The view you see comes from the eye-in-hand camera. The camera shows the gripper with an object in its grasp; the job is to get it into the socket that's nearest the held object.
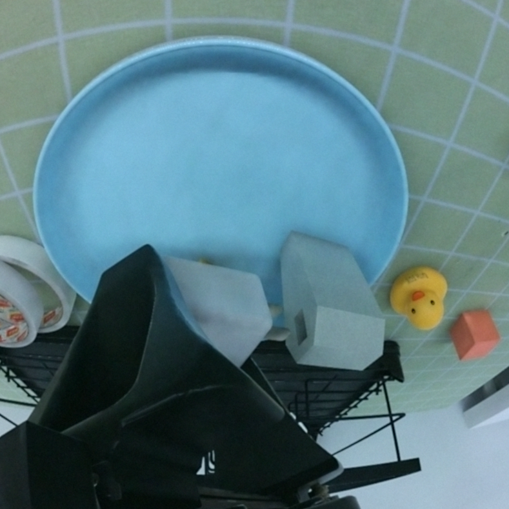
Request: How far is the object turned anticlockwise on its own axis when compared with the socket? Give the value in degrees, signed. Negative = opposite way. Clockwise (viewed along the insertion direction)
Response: +6
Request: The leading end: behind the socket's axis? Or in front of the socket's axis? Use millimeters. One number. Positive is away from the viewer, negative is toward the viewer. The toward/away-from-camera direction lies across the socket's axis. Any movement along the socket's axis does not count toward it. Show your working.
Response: Leading end at [284, 323], socket at [300, 327]
Gap along the axis ≈ 7.8 mm
Pushed straight in, it lands at [300, 325]
Its miss has a component of 0.6 px away from the viewer
Scale that way ≈ 1.0 px/mm
Offset = 0.6 / 1.0 = 0.6 mm
=> +0.6
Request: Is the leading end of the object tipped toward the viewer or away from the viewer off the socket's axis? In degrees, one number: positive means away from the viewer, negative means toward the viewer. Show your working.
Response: If it were straight, the object would be seen about 67° from end-on
It's seen about 57° from end-on
Its tail end leans 67 - 57 = 10° toward the viewer, so its leading end points away from the viewer
=> +10
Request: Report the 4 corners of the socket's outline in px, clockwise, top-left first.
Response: [302, 307], [307, 336], [298, 346], [294, 318]
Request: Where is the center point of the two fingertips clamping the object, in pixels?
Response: [181, 320]
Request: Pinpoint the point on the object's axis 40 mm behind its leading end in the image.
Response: [194, 309]
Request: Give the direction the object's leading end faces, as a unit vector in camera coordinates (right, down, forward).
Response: [0.89, 0.13, 0.43]
